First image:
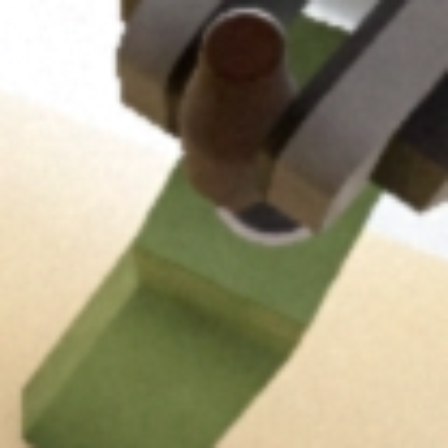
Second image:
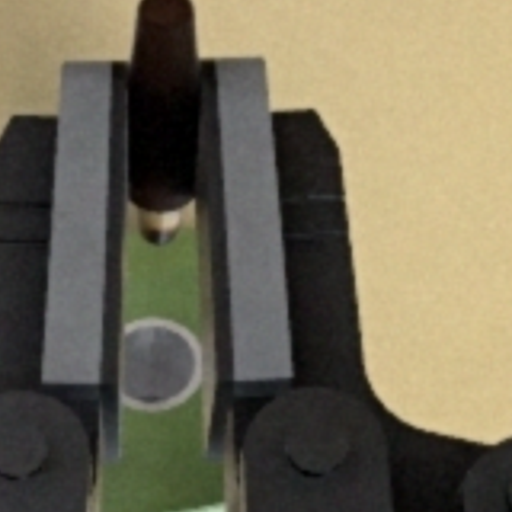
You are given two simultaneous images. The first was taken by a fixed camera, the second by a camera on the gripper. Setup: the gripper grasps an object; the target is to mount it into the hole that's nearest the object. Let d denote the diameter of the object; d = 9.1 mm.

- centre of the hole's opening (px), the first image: (273, 188)
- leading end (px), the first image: (232, 187)
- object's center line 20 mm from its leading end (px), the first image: (236, 133)
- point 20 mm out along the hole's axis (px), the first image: (285, 141)
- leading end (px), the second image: (159, 227)
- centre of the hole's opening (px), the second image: (152, 364)
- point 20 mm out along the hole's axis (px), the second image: (154, 299)
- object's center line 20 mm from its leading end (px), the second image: (162, 137)
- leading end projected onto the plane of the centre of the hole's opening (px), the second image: (156, 311)
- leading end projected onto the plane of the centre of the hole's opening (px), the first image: (226, 236)

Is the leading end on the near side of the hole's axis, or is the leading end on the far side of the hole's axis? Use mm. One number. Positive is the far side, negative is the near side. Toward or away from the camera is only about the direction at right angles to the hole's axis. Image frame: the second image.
7.9

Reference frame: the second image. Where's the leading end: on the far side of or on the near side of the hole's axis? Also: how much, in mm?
7.9 mm to the far side

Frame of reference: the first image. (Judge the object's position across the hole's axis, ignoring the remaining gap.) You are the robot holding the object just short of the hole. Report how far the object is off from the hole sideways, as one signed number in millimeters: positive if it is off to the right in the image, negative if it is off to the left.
-5.7 mm

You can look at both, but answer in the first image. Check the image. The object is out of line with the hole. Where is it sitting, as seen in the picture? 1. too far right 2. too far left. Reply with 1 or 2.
2

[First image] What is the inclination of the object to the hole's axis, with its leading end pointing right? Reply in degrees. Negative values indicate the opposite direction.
1
